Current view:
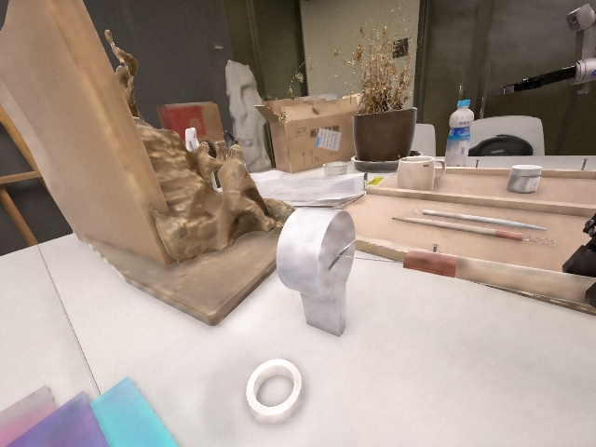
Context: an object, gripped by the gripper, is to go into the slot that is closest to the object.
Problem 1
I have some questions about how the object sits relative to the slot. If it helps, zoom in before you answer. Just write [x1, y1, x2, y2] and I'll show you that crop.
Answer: [270, 140, 550, 420]
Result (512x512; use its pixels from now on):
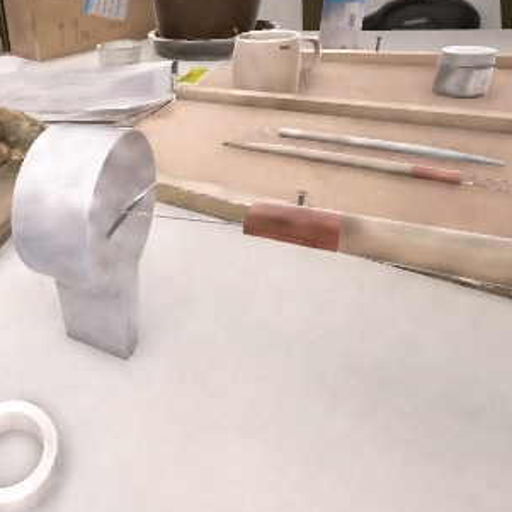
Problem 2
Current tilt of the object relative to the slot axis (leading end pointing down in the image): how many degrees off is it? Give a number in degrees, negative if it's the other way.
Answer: 0
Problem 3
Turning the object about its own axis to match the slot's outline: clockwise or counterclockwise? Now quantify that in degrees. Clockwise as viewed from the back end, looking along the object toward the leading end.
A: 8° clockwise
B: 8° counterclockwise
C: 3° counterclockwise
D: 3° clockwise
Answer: B
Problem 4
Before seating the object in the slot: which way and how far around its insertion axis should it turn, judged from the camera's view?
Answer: counterclockwise 8°
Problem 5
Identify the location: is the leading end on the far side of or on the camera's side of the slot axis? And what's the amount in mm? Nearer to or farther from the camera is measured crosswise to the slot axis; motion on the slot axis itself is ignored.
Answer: Hard to tell from this view: somewhere between 9 mm to the camera's side and 1 mm to the far side. I'd look again from closer, or from another side.
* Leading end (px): (138, 195)
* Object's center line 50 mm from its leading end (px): (250, 216)
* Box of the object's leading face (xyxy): [119, 181, 154, 212]
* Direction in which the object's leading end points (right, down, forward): [-0.83, -0.12, 0.55]
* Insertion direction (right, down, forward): [-0.83, -0.13, 0.54]
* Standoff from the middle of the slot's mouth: 6 mm
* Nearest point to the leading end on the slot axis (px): (137, 214)
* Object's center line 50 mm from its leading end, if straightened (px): (251, 217)
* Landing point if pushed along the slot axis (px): (127, 193)
